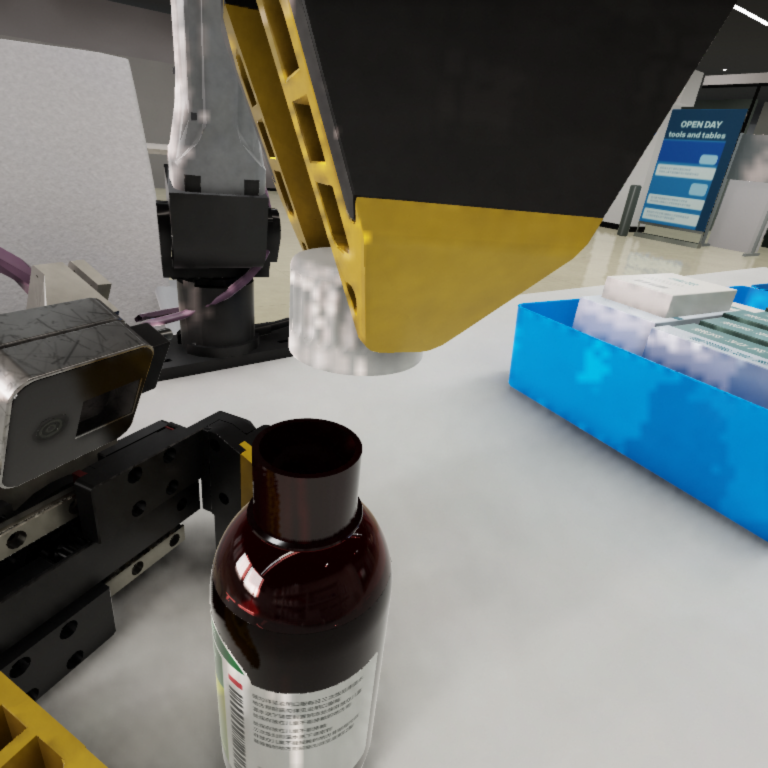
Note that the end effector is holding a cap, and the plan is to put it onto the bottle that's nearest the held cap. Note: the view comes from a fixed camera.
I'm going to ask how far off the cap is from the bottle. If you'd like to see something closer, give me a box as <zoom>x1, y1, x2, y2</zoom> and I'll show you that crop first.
<zoom>130, 170, 500, 540</zoom>
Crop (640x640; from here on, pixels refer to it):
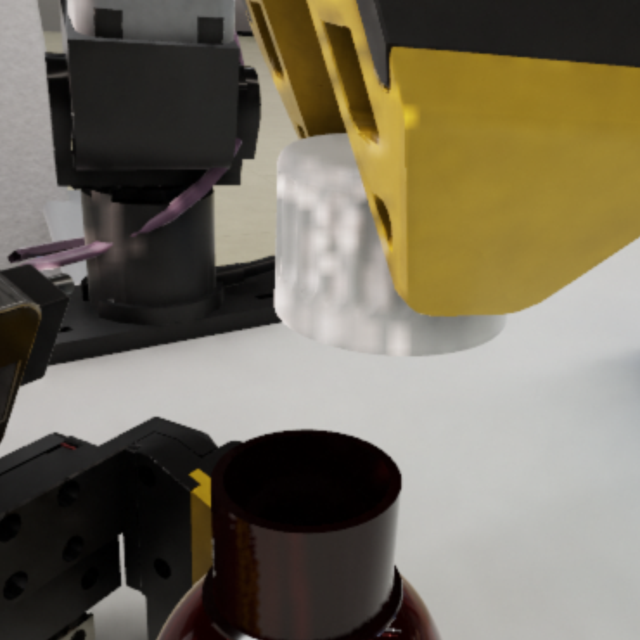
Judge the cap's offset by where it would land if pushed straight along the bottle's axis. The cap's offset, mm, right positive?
10 mm
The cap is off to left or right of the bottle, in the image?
Right
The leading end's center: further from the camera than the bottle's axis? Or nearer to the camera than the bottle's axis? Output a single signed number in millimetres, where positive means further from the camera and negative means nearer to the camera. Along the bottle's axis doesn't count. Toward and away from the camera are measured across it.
4
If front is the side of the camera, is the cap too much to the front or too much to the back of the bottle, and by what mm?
Too much to the back, 4 mm.
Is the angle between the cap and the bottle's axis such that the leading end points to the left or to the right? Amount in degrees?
0°
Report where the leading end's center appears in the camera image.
(391,309)
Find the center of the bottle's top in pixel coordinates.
(307,476)
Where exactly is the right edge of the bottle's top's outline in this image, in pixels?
(403,480)
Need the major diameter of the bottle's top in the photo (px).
192 px
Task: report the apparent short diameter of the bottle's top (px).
104 px
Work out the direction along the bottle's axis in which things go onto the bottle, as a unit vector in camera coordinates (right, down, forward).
[-0.09, 0.90, 0.43]
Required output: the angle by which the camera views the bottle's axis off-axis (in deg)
57°
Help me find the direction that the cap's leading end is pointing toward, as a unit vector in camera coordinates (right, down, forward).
[-0.08, 0.90, 0.42]
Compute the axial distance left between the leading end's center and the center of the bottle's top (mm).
23 mm
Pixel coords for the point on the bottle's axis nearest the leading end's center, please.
(313,316)
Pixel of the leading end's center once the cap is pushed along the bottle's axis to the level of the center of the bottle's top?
(380,464)
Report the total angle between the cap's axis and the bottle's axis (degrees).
1°
